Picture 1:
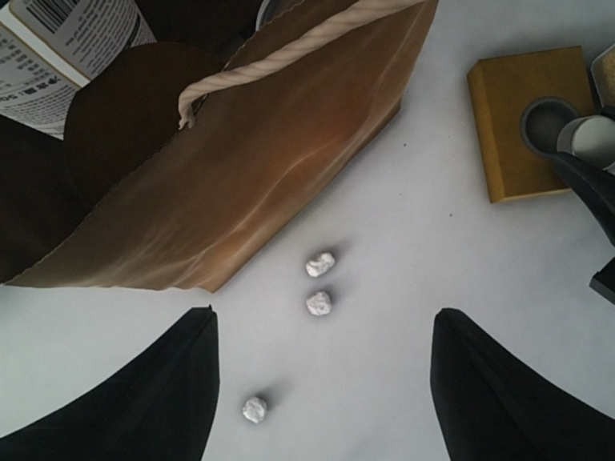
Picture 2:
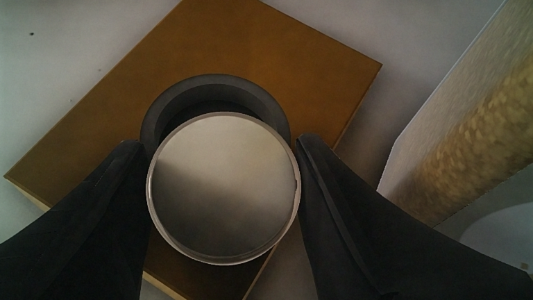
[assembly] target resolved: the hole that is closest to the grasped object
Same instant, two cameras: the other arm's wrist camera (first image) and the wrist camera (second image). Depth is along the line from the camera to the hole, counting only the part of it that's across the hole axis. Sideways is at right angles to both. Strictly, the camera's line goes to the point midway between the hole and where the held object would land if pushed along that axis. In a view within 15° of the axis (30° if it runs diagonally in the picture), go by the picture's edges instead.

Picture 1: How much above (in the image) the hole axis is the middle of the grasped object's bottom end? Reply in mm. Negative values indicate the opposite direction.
-22.1

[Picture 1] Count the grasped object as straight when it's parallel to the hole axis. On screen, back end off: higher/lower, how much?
Lower, 11.7°

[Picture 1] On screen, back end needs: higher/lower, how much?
Higher, 11.7°

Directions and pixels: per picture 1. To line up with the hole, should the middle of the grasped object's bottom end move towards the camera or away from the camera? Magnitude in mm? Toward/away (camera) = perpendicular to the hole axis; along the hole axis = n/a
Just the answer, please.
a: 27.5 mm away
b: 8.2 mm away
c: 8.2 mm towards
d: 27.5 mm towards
c

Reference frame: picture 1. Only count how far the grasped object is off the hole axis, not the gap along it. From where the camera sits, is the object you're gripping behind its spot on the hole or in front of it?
Behind
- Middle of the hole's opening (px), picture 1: [552, 127]
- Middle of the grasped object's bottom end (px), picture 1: [582, 145]
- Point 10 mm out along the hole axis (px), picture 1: [558, 123]
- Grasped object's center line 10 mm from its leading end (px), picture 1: [591, 144]
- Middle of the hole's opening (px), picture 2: [216, 134]
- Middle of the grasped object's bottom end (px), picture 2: [226, 194]
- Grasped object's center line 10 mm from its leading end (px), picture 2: [225, 188]
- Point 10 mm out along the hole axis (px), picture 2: [216, 118]
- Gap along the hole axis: 6.9 mm
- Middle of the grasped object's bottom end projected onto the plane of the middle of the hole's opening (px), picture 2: [225, 202]
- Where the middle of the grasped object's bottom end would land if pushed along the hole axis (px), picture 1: [577, 148]
